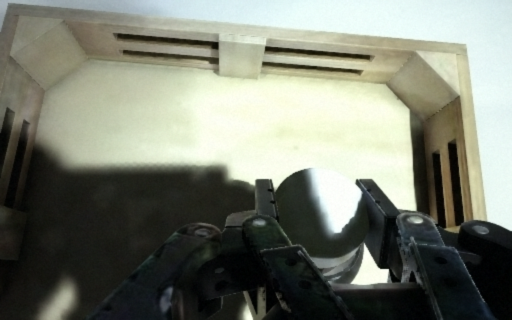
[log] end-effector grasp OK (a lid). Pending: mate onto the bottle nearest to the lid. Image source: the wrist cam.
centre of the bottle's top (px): (323, 238)
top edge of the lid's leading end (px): (312, 179)
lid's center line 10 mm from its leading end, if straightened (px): (322, 217)
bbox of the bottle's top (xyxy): [284, 199, 361, 280]
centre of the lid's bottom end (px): (316, 220)
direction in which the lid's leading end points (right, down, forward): [-0.02, 0.52, 0.86]
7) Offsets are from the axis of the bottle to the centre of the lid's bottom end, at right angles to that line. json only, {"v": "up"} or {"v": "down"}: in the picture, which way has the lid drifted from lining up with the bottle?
{"v": "up"}
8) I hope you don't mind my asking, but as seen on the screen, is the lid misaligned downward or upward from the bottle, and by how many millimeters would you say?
Upward, 6.8 mm
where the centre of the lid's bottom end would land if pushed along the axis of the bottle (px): (312, 223)
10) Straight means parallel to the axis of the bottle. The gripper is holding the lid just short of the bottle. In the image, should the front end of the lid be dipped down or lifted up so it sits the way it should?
up
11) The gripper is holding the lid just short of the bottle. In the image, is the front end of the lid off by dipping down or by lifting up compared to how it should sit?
down
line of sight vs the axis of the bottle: 15°
